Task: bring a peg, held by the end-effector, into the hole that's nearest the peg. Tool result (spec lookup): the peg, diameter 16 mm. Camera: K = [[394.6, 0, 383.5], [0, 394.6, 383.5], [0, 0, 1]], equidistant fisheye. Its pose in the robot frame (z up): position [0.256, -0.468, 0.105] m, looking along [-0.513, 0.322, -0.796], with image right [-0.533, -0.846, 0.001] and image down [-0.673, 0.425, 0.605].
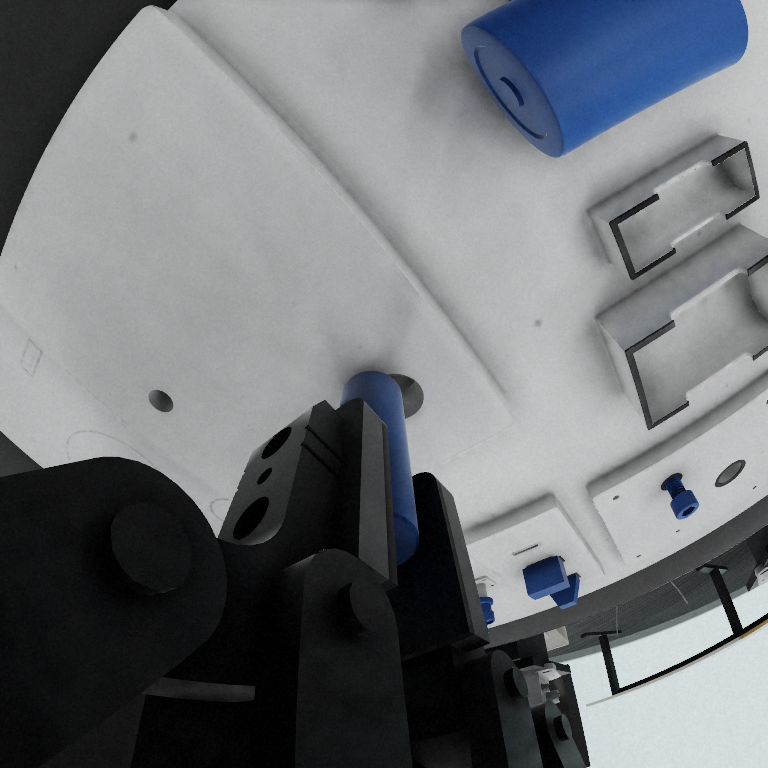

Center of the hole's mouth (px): (393, 398)
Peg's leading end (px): (371, 397)
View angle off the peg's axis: 29°
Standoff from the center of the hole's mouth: 4 mm
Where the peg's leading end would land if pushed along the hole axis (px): (372, 387)
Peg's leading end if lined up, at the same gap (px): (393, 409)

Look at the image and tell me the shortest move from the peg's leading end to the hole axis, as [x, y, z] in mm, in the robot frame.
[-6.6, -2.8, 0.0]

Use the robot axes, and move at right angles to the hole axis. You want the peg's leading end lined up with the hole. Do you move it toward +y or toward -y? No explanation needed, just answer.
-y

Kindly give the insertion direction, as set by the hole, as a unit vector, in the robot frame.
[0.00, 0.00, -1.00]

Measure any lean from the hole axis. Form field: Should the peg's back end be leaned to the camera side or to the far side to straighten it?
The back end should be leaned 11° to the far side.

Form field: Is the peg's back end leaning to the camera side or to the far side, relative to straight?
The back end leans 11° to the camera side.

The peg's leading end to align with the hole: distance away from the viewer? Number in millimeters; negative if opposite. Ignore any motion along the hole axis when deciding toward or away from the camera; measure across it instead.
4
